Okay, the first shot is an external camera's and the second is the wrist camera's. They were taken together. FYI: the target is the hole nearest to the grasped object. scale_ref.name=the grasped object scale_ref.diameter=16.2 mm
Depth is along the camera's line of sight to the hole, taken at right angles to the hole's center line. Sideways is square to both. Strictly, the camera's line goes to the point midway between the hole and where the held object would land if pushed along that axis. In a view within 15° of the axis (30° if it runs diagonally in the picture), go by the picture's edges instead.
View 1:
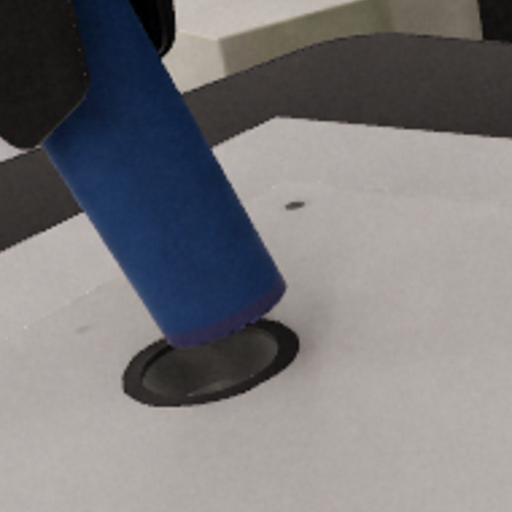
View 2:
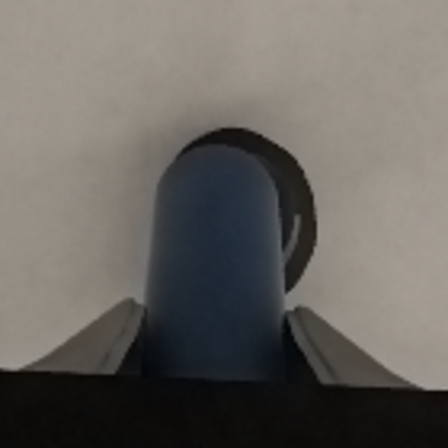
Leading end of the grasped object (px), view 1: x=229, y=315
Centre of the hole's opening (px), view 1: x=210, y=359
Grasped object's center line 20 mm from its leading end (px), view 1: x=143, y=171
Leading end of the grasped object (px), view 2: x=216, y=205
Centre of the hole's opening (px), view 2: x=234, y=221
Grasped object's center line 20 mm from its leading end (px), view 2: x=214, y=298
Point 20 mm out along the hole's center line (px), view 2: x=235, y=265
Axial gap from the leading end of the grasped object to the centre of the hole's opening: 5.2 mm
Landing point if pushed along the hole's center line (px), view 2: x=216, y=195
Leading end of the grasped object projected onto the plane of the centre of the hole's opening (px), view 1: x=240, y=350
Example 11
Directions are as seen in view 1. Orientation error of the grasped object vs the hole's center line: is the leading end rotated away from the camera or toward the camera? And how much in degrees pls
8° toward
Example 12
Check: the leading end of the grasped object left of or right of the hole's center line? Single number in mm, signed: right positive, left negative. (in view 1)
3.9
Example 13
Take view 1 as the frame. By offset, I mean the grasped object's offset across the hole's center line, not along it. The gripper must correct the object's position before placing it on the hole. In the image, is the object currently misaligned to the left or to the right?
To the right
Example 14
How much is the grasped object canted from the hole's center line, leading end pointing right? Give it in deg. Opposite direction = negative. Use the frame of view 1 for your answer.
12
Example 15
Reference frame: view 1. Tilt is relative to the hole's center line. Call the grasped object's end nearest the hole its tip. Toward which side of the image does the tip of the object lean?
Right
